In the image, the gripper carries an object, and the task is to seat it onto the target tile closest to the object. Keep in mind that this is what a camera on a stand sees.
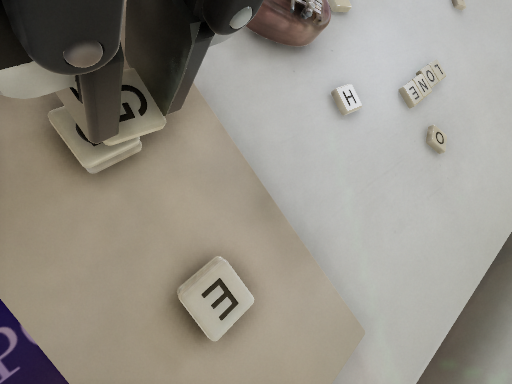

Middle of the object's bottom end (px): x=122, y=108
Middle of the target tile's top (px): x=96, y=125
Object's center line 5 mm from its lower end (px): x=124, y=102
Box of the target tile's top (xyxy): [43, 88, 142, 166]
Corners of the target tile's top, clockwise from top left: x=43, y=111, x=107, y=88, x=142, y=138, x=84, y=166
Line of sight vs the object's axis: 23 degrees
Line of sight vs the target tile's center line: 25 degrees
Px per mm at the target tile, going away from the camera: 3.0
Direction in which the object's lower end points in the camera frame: [-0.50, 0.13, 0.85]
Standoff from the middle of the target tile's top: 6 mm
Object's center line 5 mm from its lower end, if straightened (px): x=123, y=100
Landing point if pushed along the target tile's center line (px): x=122, y=117

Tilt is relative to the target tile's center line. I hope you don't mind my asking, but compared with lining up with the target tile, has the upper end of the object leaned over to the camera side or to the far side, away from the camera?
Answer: Camera side

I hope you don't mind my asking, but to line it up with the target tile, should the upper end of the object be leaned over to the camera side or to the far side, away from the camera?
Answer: Far side

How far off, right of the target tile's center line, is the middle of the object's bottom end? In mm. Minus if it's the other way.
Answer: +7

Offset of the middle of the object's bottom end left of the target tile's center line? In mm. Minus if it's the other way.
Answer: -7

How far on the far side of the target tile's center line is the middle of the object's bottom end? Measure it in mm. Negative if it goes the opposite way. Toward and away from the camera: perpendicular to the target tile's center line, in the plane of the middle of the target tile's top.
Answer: +4

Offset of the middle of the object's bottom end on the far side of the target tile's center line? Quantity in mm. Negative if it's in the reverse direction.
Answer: +4

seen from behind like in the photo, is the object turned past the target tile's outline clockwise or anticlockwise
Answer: clockwise

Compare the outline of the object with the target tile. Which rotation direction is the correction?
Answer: Counterclockwise

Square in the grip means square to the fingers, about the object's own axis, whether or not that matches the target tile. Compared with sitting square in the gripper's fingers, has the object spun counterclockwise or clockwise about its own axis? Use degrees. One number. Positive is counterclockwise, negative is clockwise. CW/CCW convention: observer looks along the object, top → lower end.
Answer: -6
